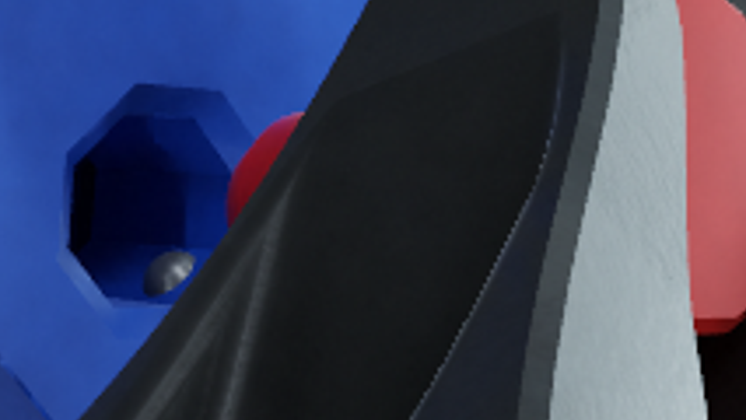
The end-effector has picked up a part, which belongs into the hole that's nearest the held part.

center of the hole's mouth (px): (169, 211)
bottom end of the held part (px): (278, 213)
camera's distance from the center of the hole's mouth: 18.1 cm
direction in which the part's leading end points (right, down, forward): [-0.77, 0.18, 0.61]
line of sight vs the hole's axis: 35 deg
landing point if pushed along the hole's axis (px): (191, 208)
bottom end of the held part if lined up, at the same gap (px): (257, 216)
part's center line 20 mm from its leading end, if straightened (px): (438, 222)

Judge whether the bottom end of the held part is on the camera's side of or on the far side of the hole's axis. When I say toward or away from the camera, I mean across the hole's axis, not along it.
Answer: far side

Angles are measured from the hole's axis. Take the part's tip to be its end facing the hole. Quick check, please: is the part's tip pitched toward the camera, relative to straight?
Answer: Yes

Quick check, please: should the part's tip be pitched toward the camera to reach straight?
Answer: No
